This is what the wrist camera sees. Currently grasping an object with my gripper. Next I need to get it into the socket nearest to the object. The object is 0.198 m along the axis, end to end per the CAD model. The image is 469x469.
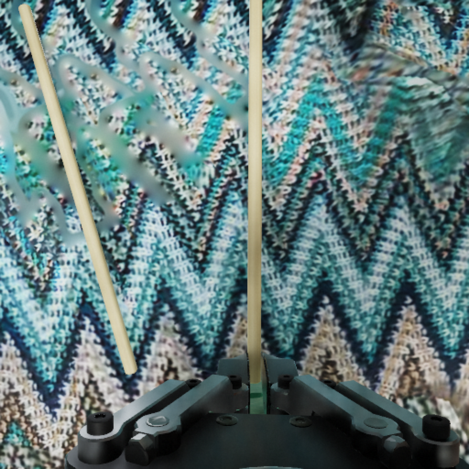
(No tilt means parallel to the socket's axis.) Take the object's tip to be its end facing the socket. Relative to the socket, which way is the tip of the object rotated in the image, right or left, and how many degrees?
Left, 5 degrees
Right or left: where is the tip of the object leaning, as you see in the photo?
left
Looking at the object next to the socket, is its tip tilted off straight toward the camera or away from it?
Its tip is tilted off toward the camera.
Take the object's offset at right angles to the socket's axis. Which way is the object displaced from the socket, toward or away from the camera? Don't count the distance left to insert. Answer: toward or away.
away
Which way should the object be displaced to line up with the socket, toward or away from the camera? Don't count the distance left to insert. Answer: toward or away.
toward
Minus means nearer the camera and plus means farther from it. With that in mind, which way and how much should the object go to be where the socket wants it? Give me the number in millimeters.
-3.2 mm
